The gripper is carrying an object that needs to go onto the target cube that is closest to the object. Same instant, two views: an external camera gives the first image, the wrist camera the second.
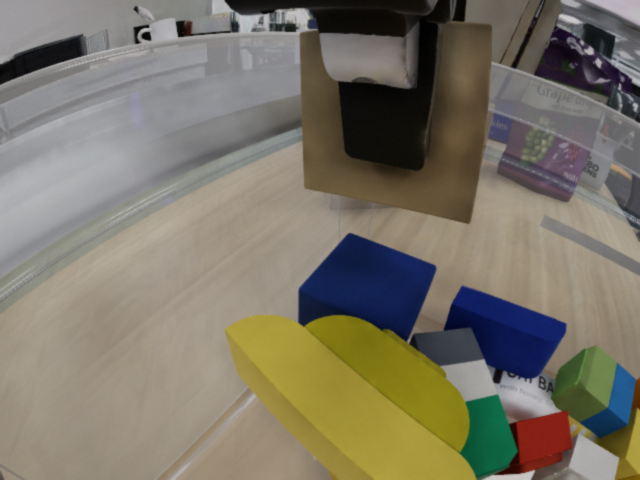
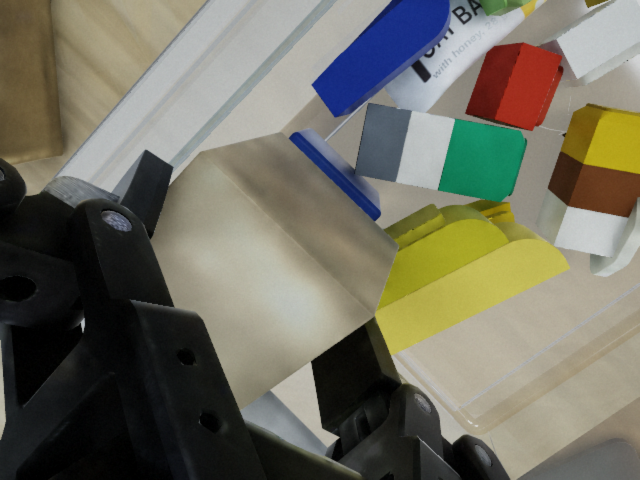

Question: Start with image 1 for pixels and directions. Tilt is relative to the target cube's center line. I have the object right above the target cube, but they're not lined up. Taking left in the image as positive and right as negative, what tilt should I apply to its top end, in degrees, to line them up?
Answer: -8°
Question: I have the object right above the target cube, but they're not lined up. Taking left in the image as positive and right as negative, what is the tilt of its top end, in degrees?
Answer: 8°
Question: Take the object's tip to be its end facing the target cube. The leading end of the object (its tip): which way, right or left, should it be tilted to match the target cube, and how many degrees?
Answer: Left, 8°
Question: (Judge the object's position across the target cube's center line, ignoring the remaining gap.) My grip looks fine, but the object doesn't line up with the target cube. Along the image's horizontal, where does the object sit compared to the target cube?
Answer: To the right of it.
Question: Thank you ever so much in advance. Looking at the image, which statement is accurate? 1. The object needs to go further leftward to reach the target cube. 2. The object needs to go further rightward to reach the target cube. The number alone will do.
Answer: 1
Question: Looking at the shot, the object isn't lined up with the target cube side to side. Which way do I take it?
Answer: Left
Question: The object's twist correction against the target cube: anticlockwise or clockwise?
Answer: The twist correction is anticlockwise.
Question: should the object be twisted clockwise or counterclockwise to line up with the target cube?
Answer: counterclockwise
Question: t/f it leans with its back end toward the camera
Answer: false
